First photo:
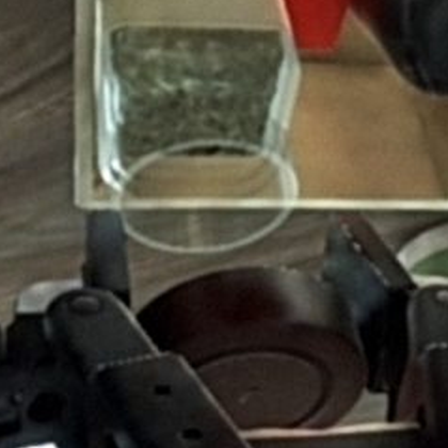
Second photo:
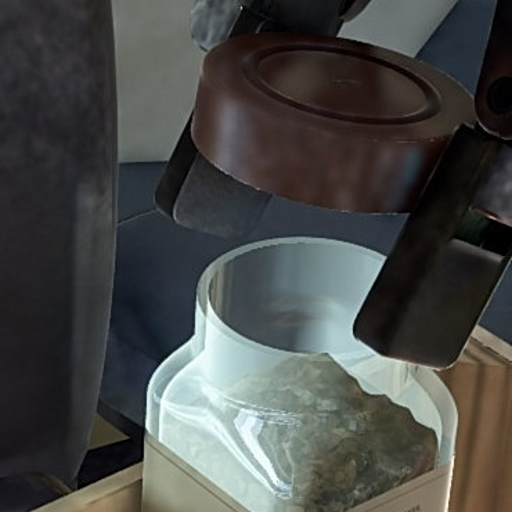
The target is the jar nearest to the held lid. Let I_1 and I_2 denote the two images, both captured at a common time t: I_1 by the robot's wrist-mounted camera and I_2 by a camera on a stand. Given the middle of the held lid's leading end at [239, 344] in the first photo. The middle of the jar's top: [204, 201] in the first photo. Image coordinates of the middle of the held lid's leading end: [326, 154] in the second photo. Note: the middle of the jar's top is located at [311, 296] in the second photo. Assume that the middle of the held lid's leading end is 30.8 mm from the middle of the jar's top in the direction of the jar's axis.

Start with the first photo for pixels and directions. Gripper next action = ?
Swing the held lid's back end 10° away from the viewer, pivoting on its leading end. Shift the held lid 3 mm to the left and 4 mm toward the viewer. Then push it straight on.

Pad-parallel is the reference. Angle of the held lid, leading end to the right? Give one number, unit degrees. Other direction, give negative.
1
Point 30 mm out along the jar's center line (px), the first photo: [219, 332]
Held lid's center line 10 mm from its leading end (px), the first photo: [246, 388]
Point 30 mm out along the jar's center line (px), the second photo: [324, 141]
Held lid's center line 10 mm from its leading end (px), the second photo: [339, 96]
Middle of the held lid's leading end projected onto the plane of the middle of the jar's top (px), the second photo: [312, 315]
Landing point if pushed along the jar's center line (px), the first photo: [223, 211]
